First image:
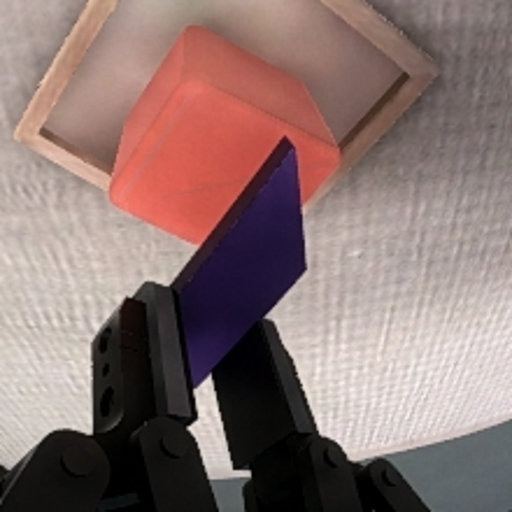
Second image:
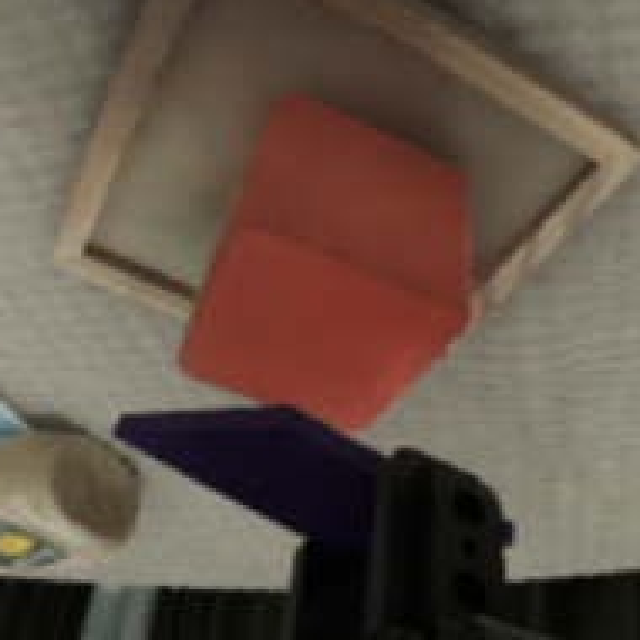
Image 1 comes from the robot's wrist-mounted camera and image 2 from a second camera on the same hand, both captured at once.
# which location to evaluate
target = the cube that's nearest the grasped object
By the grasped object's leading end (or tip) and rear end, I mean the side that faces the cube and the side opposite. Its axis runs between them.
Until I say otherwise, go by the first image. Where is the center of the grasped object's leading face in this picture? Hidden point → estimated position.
(230, 276)
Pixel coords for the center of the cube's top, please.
(222, 184)
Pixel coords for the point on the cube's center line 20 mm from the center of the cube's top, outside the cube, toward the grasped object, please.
(225, 229)
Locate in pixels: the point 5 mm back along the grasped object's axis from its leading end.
(235, 290)
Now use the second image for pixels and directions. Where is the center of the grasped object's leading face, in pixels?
(317, 472)
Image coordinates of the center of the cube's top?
(308, 349)
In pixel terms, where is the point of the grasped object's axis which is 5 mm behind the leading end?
(312, 492)
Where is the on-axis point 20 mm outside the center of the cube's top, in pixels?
(296, 425)
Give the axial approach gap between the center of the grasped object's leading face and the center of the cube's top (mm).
31.6
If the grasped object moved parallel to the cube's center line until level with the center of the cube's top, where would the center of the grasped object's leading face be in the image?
(333, 347)
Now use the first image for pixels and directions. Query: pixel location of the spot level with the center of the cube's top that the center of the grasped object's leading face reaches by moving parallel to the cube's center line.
(225, 199)
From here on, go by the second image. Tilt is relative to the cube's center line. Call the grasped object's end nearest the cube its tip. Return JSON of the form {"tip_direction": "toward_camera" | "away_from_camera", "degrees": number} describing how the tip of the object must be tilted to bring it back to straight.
{"tip_direction": "toward_camera", "degrees": 10}
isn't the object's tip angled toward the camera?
no
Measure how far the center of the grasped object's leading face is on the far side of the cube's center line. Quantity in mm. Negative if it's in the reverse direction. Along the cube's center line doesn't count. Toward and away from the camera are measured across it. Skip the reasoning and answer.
-2.0
